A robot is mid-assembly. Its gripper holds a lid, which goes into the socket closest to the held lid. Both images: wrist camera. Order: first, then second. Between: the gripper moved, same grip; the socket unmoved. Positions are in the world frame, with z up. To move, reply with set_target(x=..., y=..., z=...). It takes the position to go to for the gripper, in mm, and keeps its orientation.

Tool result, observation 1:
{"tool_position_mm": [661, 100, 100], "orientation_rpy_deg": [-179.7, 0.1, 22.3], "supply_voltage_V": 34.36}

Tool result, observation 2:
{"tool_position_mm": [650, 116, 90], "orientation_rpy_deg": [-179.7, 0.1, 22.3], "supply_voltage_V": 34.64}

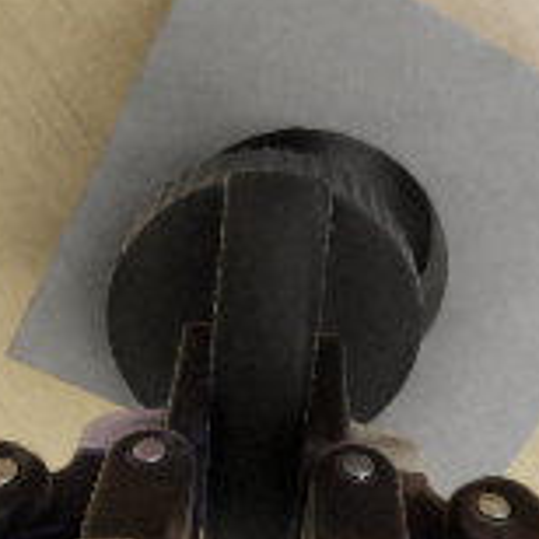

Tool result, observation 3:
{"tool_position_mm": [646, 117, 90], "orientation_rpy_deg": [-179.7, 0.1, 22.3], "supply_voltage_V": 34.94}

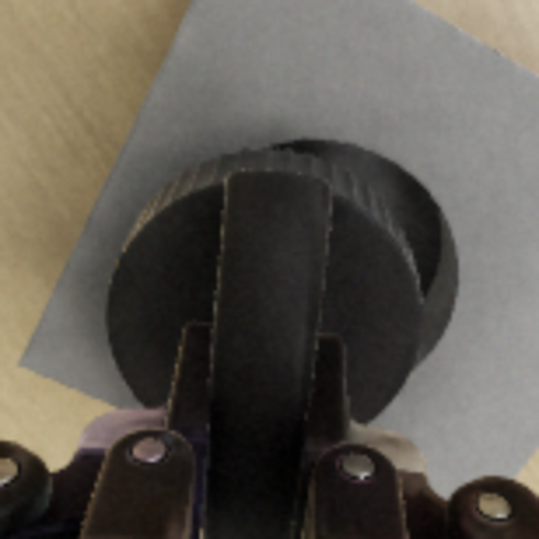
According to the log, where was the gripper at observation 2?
[650, 116, 90]
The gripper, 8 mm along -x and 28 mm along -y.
set_target(x=638, y=89, z=90)
